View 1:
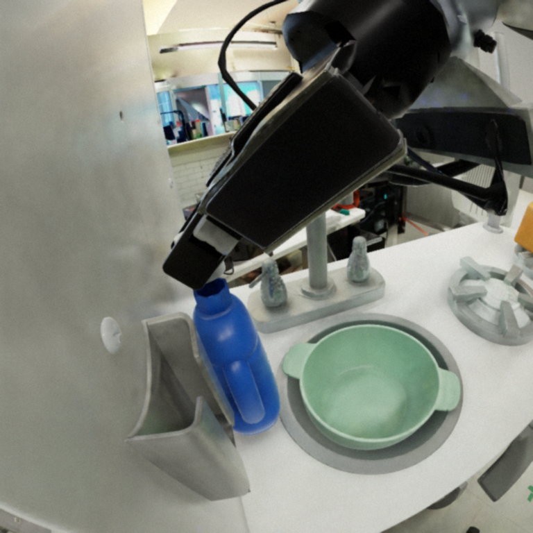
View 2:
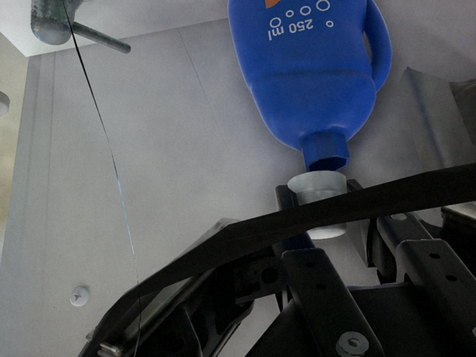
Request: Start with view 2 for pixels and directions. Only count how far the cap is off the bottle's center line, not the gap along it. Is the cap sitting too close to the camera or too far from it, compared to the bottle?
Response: Too far
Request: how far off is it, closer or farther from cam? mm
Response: farther, 1.4 mm
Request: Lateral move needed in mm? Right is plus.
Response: 6.1 mm
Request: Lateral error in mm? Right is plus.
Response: -6.1 mm
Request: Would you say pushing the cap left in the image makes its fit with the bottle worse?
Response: Yes
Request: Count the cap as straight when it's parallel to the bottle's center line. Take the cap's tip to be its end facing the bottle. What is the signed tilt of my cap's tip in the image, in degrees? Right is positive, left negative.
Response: 3°
